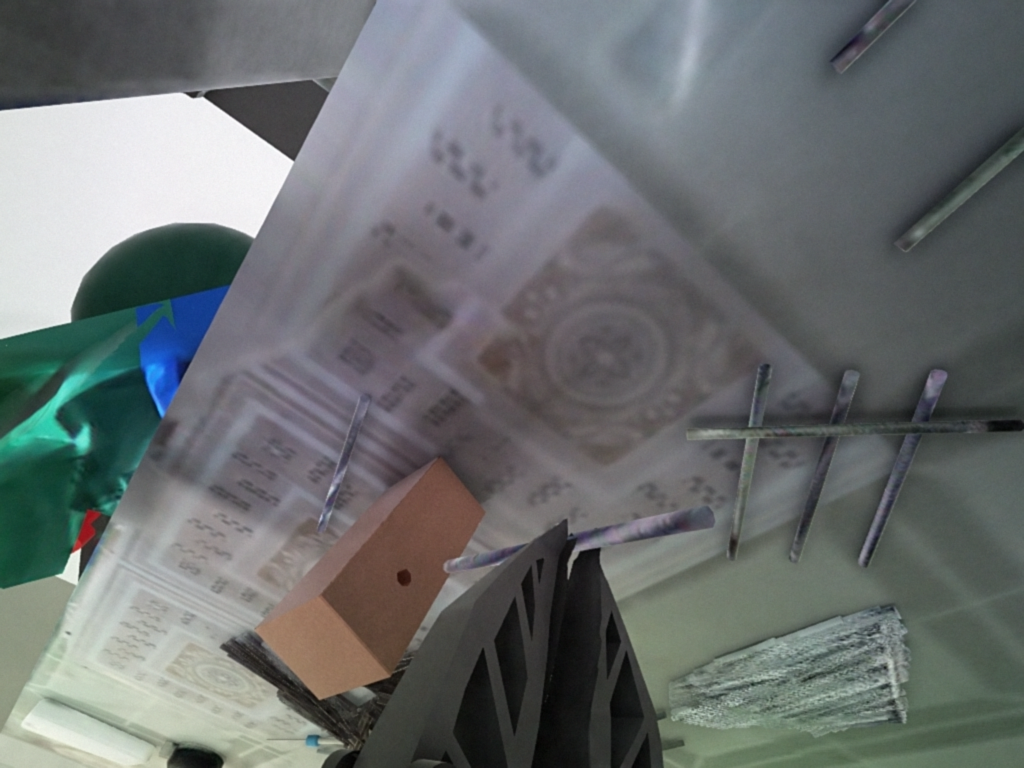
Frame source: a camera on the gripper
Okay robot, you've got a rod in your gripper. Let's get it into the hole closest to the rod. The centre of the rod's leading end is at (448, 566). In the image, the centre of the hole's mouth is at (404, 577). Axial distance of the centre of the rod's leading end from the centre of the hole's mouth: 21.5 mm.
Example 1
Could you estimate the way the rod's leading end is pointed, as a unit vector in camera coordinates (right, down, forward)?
[-0.57, 0.37, 0.73]
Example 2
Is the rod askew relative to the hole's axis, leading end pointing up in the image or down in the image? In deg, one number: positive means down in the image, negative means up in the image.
-6
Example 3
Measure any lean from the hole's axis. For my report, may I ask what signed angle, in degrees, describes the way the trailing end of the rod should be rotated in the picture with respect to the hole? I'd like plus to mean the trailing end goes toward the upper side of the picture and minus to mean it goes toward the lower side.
+6°
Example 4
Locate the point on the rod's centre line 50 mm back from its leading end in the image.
(527, 551)
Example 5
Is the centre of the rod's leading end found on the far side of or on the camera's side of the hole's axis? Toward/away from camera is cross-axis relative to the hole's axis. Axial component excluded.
Far side
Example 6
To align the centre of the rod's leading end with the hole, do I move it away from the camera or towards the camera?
Towards
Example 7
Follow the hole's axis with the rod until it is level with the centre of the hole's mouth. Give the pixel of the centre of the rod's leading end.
(412, 583)
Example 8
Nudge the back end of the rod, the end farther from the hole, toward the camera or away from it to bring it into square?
Away from it
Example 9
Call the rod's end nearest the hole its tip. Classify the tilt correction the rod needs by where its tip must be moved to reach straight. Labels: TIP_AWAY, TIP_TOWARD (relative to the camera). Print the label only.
TIP_TOWARD
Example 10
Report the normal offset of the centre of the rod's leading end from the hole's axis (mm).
4 mm
